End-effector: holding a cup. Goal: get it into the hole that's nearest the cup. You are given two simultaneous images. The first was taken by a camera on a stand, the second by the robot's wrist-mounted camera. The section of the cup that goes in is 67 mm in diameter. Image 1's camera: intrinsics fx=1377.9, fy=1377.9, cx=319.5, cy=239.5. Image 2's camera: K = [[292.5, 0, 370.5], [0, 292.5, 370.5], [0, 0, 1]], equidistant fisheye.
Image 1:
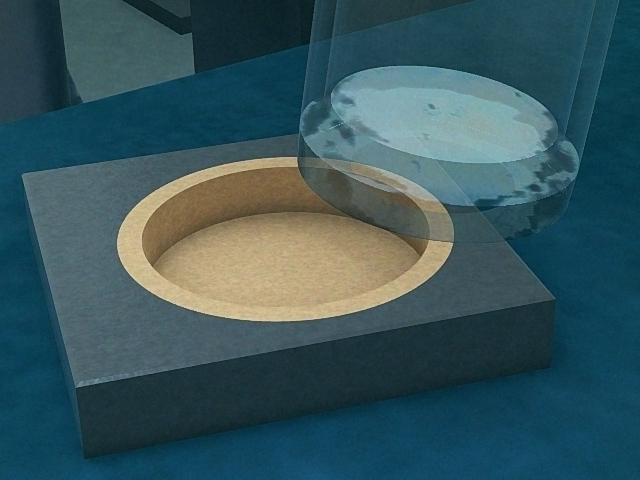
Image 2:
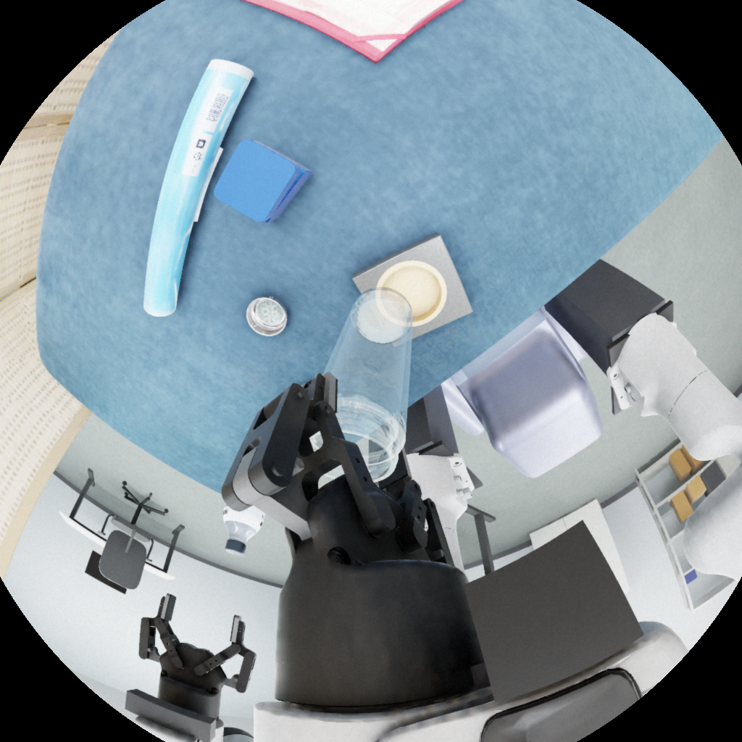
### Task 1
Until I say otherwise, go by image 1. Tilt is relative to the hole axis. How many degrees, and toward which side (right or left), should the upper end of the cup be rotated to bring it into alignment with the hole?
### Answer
8° to the left

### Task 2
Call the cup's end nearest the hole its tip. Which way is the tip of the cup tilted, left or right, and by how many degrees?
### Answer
Left, 8 degrees

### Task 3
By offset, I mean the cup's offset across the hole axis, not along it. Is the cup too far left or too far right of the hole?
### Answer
right

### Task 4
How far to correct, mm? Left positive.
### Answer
35 mm

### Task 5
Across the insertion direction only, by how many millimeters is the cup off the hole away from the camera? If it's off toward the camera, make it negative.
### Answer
+14 mm
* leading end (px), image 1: (432, 175)
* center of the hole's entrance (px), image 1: (285, 230)
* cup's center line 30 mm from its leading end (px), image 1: (453, 60)
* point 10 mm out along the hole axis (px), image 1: (284, 192)
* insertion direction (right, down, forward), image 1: [0.02, 0.87, 0.49]
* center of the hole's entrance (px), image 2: (411, 295)
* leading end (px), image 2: (382, 314)
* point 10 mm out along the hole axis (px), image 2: (412, 298)
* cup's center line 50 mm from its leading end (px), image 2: (376, 338)
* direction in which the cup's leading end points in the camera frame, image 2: [0.14, -0.62, 0.77]
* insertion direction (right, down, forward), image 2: [0.00, -0.60, 0.80]
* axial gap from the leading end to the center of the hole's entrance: 7 mm
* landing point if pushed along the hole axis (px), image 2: (382, 311)
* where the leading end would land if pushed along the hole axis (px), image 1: (432, 201)

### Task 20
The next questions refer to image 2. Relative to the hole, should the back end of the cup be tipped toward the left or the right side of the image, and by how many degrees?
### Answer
Toward the right side, 8 degrees

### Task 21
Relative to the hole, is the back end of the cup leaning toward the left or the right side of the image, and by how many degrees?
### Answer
Toward the left side, 8 degrees
